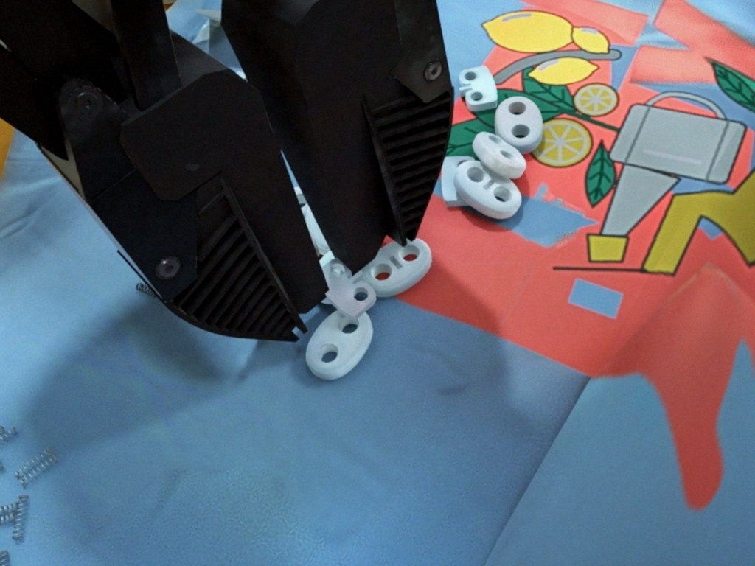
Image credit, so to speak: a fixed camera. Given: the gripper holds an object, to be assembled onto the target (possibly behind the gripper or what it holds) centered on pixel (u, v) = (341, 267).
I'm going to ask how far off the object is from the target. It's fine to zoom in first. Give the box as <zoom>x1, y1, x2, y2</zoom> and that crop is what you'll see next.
<zoom>270, 190, 480, 400</zoom>
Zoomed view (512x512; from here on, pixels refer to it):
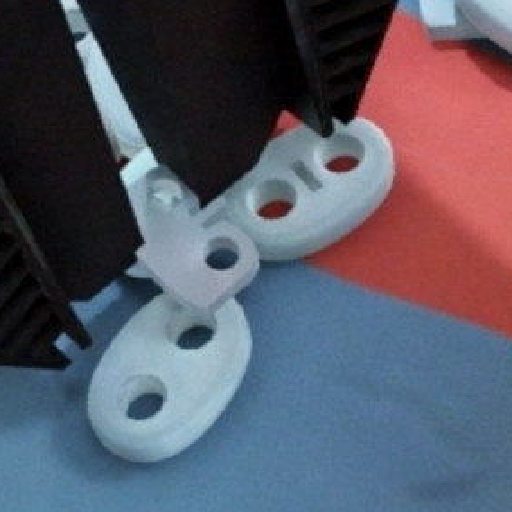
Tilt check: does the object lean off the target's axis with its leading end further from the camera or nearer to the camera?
further
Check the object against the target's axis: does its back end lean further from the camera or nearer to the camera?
nearer
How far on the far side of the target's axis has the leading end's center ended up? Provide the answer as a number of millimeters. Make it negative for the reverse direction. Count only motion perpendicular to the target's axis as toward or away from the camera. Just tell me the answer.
-9.7
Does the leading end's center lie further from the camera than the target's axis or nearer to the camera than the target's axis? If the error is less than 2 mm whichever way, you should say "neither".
nearer
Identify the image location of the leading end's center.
(187, 241)
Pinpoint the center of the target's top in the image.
(173, 187)
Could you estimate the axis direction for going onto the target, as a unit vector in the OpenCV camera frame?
[0.13, 0.50, 0.85]
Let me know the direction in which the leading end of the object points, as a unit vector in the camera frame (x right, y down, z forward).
[0.03, 0.43, 0.90]
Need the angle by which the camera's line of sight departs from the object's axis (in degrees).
25
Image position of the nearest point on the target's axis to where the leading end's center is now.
(169, 175)
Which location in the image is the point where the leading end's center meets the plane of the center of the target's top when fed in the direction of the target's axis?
(190, 253)
